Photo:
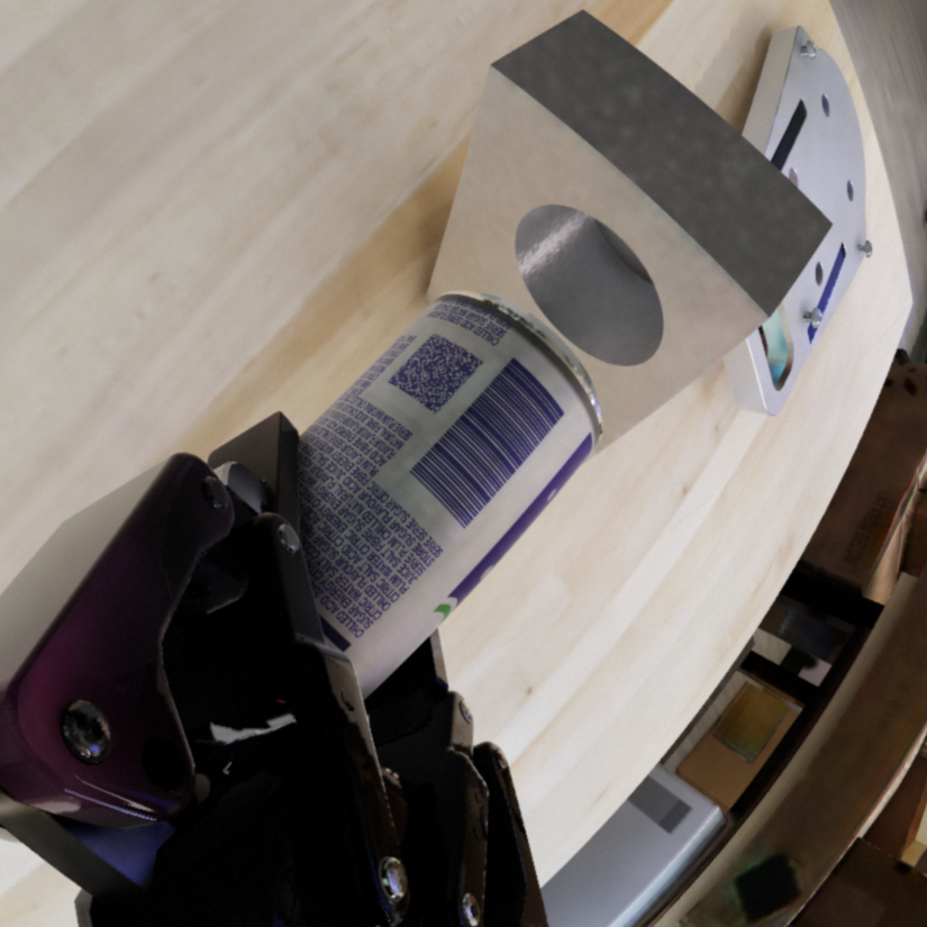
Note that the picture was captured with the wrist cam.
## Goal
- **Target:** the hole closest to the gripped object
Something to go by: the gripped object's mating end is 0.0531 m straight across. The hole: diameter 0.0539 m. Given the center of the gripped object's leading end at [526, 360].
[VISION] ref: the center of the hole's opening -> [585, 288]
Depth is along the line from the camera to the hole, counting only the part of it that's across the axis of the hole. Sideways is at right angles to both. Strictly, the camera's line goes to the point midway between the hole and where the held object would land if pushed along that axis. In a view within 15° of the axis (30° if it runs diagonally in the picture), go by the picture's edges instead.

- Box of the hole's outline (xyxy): [515, 204, 663, 366]
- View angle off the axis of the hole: 55°
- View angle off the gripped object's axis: 66°
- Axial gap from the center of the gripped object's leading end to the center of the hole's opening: 36.1 mm
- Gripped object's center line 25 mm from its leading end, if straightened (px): [455, 424]
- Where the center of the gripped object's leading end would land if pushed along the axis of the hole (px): [612, 280]
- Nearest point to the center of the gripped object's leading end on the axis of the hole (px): [502, 364]

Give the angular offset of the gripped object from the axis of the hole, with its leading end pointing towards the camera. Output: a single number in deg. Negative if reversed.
4

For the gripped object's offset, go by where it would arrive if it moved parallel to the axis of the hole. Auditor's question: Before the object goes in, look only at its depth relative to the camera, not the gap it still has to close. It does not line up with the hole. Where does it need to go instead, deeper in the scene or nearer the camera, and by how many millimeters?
Deeper in the scene, 12.0 mm

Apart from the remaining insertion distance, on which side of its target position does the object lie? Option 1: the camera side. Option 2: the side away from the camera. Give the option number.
1

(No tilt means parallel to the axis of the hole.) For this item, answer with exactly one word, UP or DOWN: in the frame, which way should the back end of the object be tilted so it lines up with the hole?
UP

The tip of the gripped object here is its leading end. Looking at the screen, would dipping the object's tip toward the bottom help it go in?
Yes
